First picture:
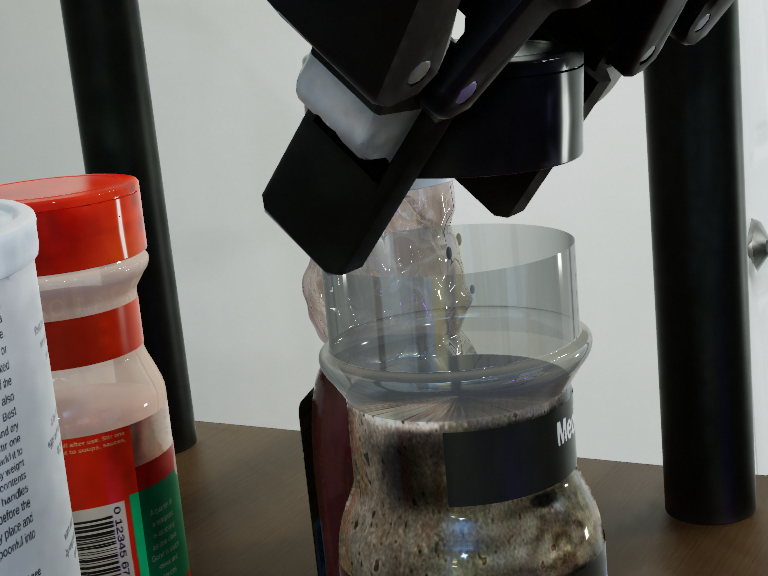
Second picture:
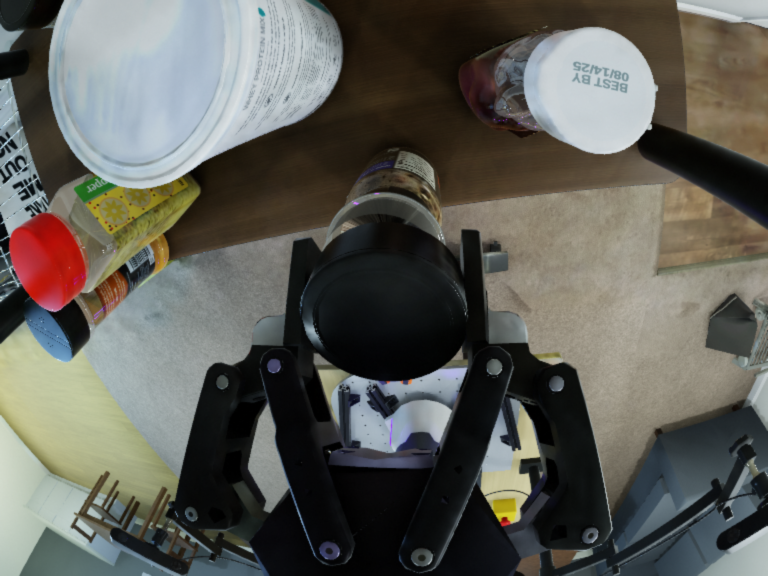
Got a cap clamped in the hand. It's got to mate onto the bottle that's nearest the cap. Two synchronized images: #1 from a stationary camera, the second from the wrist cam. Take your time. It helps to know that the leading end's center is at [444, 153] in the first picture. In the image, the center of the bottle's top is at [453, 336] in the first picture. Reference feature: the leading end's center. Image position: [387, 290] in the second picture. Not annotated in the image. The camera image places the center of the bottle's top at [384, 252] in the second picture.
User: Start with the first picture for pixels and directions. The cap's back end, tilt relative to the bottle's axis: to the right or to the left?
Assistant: Right
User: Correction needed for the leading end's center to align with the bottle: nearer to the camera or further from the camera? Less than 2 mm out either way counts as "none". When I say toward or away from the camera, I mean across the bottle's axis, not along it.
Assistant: Nearer
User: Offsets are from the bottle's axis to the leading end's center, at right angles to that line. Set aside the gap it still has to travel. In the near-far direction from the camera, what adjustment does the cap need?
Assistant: Move it nearer the camera.
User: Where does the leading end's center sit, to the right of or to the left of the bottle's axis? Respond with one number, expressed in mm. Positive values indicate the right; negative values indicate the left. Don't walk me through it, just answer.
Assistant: 0.9
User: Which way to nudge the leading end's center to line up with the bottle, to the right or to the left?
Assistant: Left
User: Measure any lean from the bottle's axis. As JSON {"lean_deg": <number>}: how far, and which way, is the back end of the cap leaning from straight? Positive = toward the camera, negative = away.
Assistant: {"lean_deg": 2}
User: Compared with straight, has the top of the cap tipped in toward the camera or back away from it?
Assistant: It has tipped 2 degrees in toward the camera.
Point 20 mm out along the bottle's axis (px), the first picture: [445, 233]
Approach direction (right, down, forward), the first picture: [0.09, 0.97, 0.22]
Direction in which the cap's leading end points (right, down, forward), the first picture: [0.03, 0.97, 0.26]
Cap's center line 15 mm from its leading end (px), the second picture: [383, 318]
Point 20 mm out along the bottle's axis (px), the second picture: [379, 275]
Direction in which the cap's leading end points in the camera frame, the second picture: [0.10, -0.58, 0.81]
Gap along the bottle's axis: 34.3 mm
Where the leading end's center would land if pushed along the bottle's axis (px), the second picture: [395, 247]
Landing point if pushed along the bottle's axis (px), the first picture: [458, 329]
